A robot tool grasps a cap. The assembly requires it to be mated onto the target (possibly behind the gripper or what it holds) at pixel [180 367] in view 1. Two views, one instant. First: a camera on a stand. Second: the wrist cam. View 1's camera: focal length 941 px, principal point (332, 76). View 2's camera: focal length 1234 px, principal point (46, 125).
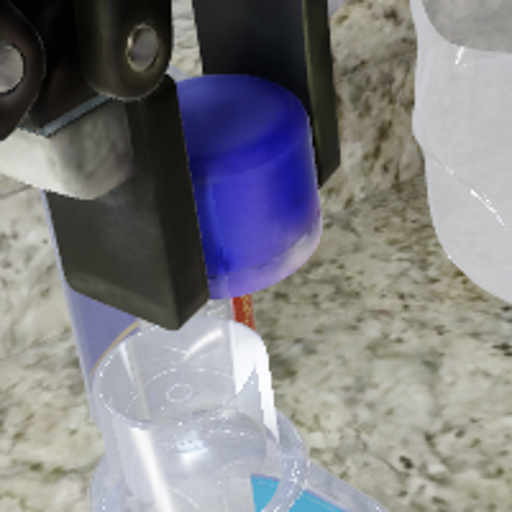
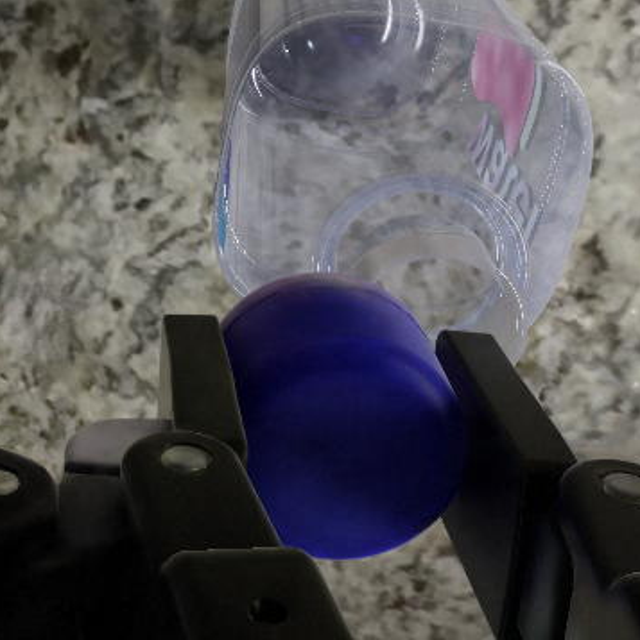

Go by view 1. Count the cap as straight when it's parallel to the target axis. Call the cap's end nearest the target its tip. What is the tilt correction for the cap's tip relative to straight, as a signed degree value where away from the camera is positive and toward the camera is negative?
-6°
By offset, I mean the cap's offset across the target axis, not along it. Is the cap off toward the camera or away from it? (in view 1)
away
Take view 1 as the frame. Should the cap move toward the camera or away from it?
toward
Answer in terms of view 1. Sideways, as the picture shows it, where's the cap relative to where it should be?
Too far right
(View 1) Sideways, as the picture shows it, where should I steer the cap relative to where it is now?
Further left
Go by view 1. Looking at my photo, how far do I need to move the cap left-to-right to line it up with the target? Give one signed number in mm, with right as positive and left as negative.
-9.7 mm
